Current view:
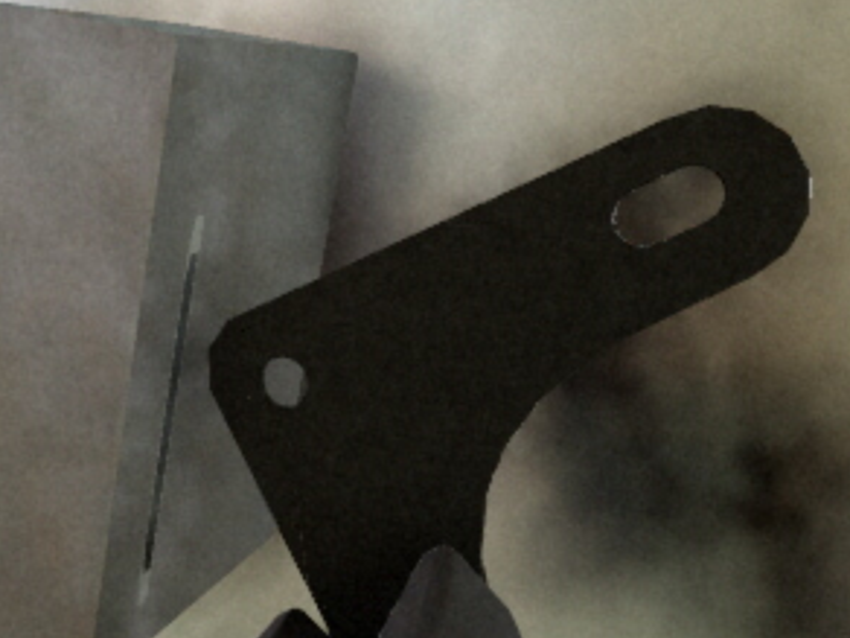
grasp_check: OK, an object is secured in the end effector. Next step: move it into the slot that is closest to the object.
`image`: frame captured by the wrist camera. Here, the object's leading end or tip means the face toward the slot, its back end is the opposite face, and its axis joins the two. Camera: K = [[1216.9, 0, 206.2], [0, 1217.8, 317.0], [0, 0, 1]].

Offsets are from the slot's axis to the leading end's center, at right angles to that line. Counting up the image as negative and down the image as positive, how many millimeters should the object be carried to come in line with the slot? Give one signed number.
+10.4 mm

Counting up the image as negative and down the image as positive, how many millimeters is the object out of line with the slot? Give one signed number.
-10.4 mm

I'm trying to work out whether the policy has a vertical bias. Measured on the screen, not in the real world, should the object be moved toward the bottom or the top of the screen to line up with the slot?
Bottom

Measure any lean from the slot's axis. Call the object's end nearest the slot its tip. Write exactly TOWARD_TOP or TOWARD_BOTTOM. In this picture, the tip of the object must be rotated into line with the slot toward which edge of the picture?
TOWARD_BOTTOM

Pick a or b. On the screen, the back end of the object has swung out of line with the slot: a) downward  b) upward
a

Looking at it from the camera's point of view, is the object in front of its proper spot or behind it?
front

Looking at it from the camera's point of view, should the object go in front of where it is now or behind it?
behind

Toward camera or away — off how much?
5.6 mm toward the camera.
